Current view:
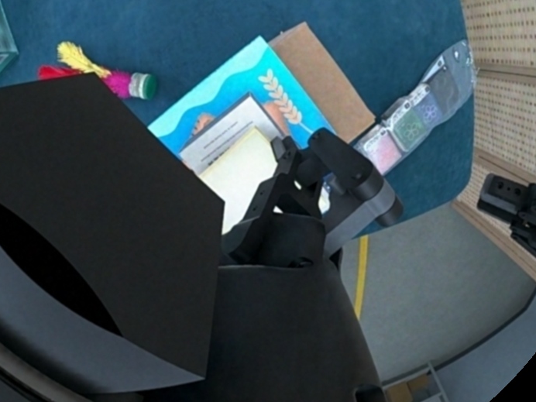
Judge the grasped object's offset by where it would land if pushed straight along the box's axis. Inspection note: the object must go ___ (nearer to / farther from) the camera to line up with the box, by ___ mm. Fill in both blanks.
Nearer to, 6 mm
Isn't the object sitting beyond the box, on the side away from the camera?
Yes
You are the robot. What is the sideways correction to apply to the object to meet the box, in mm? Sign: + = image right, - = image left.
+6 mm
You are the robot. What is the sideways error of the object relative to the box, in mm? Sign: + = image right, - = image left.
-6 mm
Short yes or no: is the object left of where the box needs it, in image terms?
Yes
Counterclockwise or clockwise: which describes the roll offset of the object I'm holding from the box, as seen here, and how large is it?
Counterclockwise, 5°.
